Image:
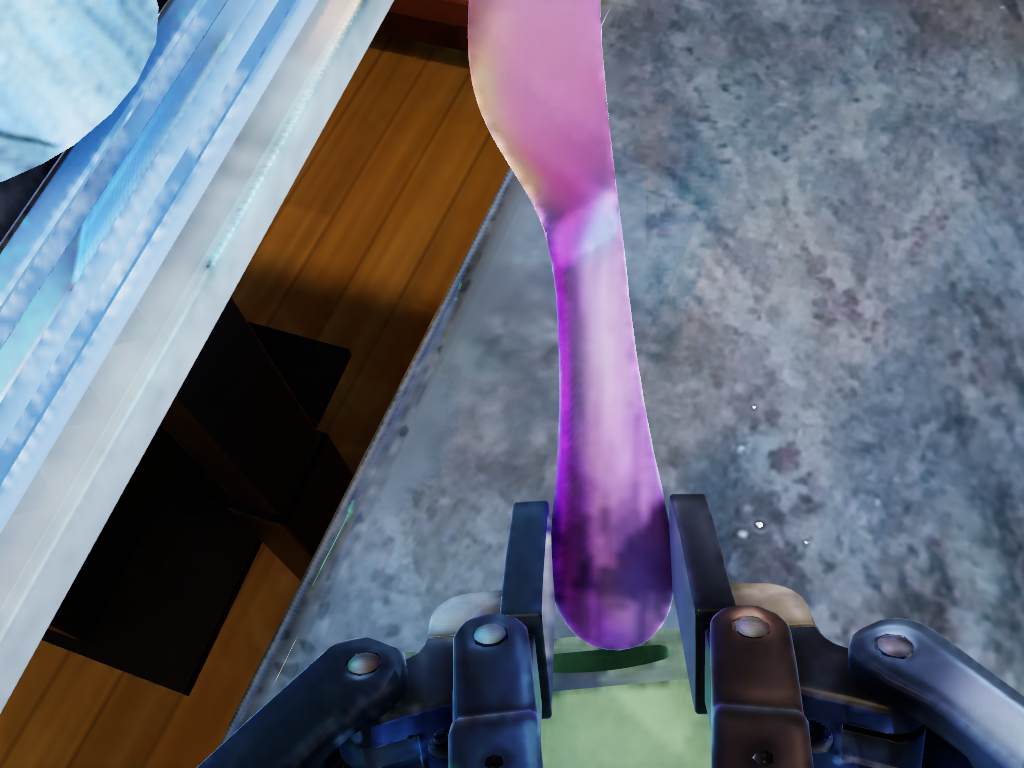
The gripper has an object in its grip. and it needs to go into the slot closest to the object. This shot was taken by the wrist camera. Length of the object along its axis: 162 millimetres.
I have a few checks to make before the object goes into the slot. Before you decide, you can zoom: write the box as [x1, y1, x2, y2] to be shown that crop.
[270, 200, 790, 720]
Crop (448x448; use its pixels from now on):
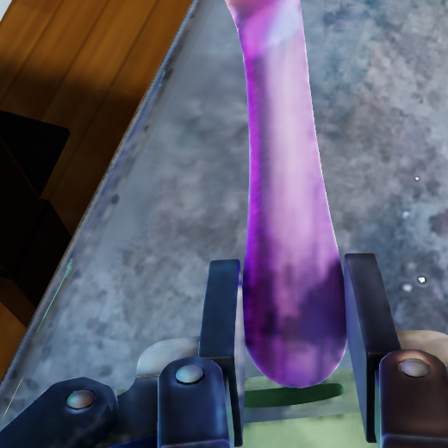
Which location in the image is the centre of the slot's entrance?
[283, 396]
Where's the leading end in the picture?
[302, 381]
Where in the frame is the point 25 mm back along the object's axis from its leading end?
[293, 282]
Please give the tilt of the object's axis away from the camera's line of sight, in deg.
59
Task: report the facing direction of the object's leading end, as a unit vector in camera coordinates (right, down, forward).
[0.11, 0.95, 0.28]
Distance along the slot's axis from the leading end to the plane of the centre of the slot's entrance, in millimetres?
4.9 mm
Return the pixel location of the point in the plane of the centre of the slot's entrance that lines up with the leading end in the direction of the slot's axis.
[304, 402]
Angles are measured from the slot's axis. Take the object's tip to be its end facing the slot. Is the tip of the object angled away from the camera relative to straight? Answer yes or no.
yes
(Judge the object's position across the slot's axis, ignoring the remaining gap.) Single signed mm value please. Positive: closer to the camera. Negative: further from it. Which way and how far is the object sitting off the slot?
5.1
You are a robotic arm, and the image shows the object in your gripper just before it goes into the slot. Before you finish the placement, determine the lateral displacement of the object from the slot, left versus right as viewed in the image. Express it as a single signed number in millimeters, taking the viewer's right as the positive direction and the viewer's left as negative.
+4.6 mm
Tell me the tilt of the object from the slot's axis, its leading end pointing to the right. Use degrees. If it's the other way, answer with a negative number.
0
